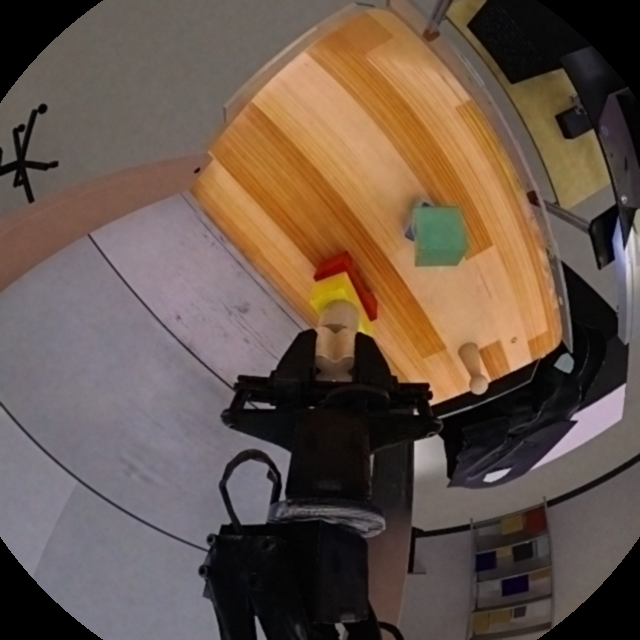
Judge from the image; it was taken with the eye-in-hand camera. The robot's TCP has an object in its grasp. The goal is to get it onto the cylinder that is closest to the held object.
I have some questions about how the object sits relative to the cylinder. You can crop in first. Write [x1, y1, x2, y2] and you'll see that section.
[270, 280, 370, 380]
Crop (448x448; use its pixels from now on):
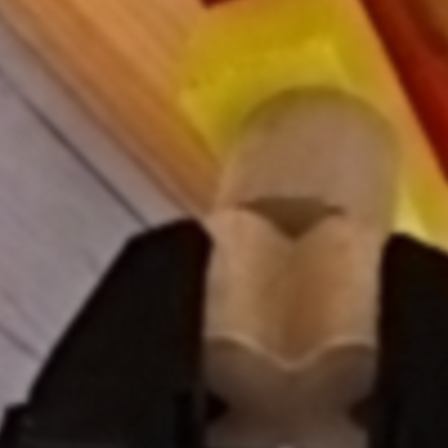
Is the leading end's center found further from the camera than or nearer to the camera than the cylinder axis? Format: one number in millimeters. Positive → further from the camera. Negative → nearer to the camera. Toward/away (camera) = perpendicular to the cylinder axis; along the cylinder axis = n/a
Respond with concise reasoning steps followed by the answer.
Leading end at x=292, y=281, cylinder at x=293, y=271
Gap along the axis ≈ 4.1 mm
Pushed straight on, it lands at x=296, y=263
Its miss has a component of 8.6 px nearer to the camera
Scale that way ≈ 5.17 px/mm
Offset = 8.6 / 5.17 = 1.7 mm
Final answer: -1.7
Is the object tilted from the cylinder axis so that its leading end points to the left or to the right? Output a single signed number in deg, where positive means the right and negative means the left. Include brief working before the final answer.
Leading end at x=292, y=281
20 mm back along its center line: x=288, y=383
If it were straight, that would be at x=270, y=380
The difference has a component of 18.3 px to the right
At about 7.63 px/mm, that's 18.3 / 7.63 = 2.4 mm
Its back end leans asin(2.4 / 20) = 7° that way, so its leading end points to the left
Final answer: -7
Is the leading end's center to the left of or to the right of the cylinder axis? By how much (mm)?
right, 0.1 mm
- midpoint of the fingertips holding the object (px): x=291, y=296
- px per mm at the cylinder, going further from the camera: 5.1
